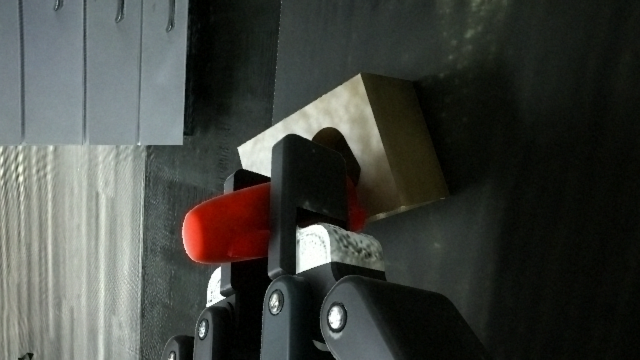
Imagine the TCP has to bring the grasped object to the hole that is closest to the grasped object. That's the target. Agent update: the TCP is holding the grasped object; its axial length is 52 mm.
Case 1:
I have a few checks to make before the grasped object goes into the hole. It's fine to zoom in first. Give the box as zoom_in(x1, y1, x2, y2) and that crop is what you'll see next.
zoom_in(160, 40, 460, 340)
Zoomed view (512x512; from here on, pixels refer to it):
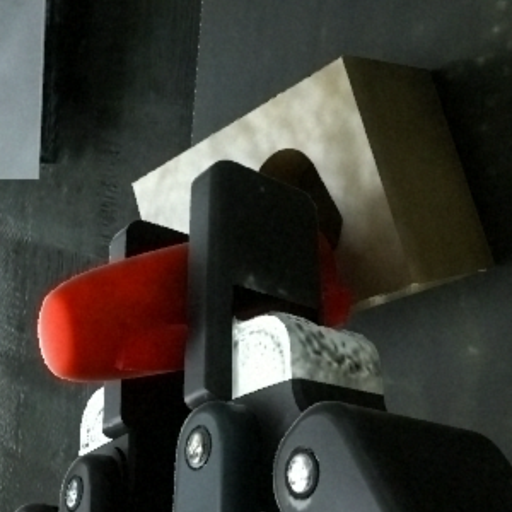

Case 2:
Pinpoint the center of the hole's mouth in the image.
(290, 213)

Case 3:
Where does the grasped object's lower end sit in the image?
(310, 283)

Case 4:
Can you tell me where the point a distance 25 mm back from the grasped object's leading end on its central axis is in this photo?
(204, 307)

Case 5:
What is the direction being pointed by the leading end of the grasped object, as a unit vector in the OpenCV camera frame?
[0.72, -0.11, 0.69]

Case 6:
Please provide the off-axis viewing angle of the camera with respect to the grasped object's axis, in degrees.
44.4

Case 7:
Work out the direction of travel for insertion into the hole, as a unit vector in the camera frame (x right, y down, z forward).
[0.66, -0.07, 0.75]

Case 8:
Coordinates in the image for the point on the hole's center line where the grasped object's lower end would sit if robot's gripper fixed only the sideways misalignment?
(286, 213)

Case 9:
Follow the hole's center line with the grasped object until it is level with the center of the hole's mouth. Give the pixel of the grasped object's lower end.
(314, 283)

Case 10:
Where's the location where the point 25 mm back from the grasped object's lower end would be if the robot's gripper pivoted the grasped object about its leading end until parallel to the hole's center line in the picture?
(213, 302)

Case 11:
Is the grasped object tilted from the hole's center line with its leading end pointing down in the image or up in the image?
Up

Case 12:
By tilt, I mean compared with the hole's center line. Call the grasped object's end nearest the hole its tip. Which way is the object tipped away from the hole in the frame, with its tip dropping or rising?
rising

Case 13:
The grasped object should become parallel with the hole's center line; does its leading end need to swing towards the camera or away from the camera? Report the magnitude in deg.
5.2 degrees away

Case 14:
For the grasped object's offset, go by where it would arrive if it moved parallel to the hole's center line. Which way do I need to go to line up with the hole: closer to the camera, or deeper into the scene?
Deeper into the scene.
